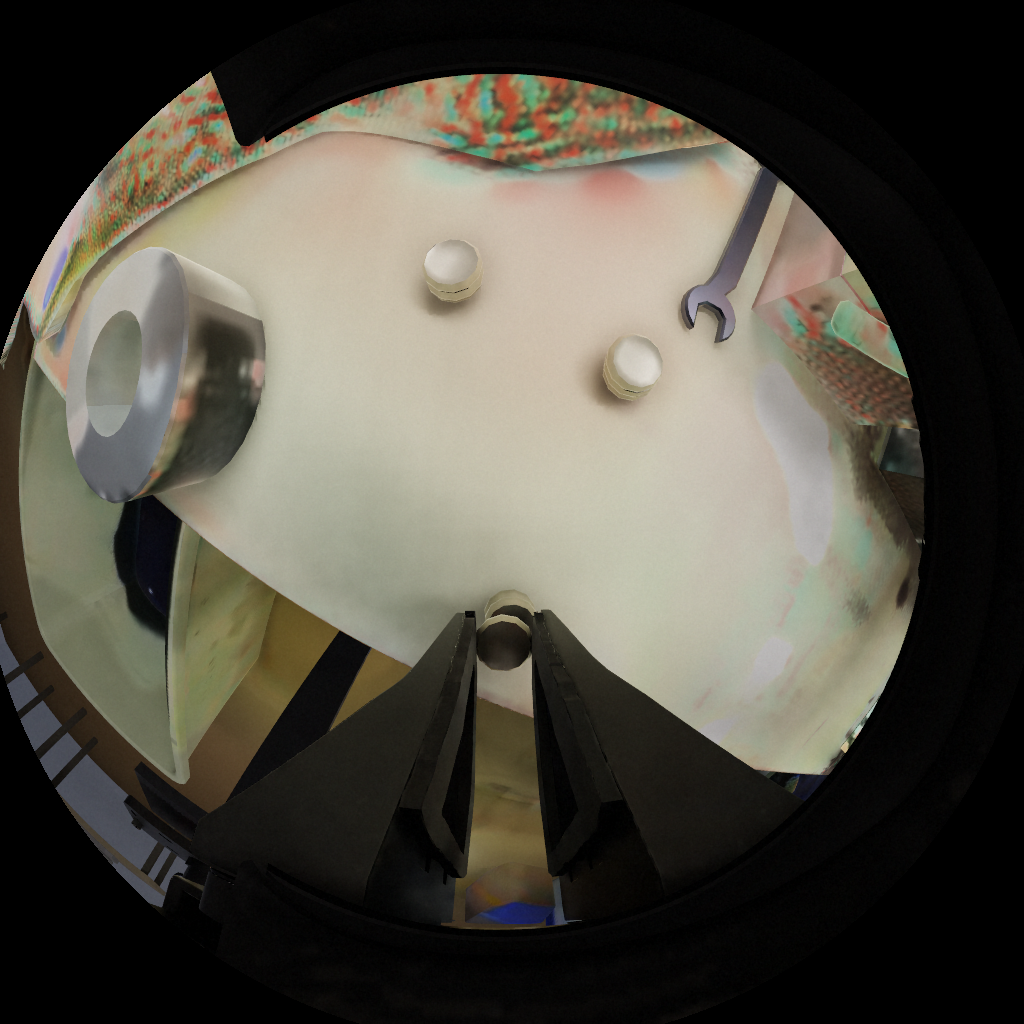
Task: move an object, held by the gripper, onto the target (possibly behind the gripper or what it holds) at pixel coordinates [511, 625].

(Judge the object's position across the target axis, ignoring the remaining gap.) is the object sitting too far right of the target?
no
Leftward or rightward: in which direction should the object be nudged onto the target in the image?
Rightward
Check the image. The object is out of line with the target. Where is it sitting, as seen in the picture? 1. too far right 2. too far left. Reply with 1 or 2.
2
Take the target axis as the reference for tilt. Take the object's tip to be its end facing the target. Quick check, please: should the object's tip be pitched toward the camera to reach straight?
Yes
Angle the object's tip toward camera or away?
toward
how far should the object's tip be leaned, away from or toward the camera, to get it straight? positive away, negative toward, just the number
-15.3°
